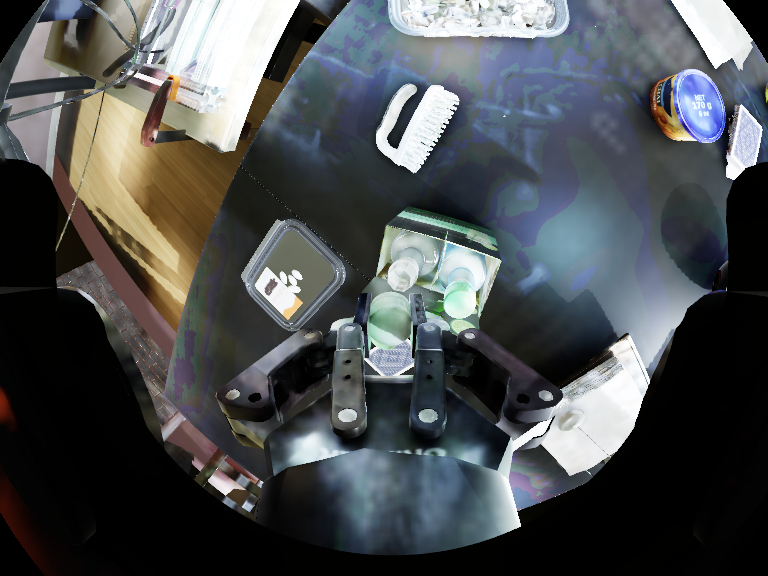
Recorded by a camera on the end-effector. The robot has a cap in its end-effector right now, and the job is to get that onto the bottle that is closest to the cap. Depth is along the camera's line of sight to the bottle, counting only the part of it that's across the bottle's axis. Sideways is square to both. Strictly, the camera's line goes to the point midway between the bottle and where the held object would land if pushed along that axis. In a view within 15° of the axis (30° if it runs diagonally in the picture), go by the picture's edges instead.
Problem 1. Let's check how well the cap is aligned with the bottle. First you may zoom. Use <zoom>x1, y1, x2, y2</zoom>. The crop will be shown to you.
<zoom>340, 220, 470, 350</zoom>
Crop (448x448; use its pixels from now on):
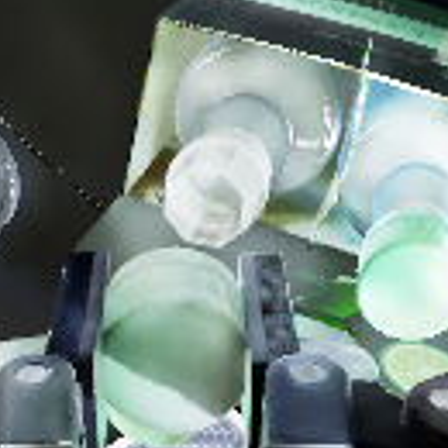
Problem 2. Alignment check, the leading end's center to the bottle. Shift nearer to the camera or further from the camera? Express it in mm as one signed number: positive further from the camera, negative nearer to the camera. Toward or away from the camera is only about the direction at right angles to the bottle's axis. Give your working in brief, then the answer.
Leading end at (173, 312), bottle at (206, 206)
Gap along the axis ≈ 57.6 mm
Pushed straight on, it lands at (236, 189)
Its miss has a component of 29.0 px nearer to the camera
Scale that way ≈ 4.04 px/mm
Offset = 29.0 / 4.04 = 7.2 mm
Final answer: 7.2
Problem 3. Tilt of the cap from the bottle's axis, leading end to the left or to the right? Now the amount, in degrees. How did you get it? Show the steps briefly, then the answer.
Leading end at (173, 312)
20 mm back along its center line: (173, 371)
If it were straight, that would be at (143, 371)
The difference has a component of 26.2 px to the right
At about 6.33 px/mm, that's 26.2 / 6.33 = 4.1 mm
Its tail end leans asin(4.1 / 20) = 12° that way, so its leading end points to the left
Final answer: left, 12 degrees
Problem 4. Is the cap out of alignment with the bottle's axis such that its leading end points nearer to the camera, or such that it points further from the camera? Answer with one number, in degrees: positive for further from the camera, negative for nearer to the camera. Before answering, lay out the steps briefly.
Leading end at (173, 312)
20 mm back along its center line: (173, 371)
If it were straight, that would be at (143, 371)
The difference has a component of 12.6 px nearer to the camera
At about 5.17 px/mm, that's 12.6 / 5.17 = 2.4 mm
Its tail end leans asin(2.4 / 20) = 7° that way, so its leading end points further from the camera
Final answer: 7
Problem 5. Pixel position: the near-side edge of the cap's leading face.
(204, 252)
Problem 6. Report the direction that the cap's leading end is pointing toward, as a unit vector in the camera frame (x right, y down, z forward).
[0.02, -0.40, 0.92]
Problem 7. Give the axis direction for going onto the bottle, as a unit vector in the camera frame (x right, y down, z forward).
[0.26, -0.41, 0.88]
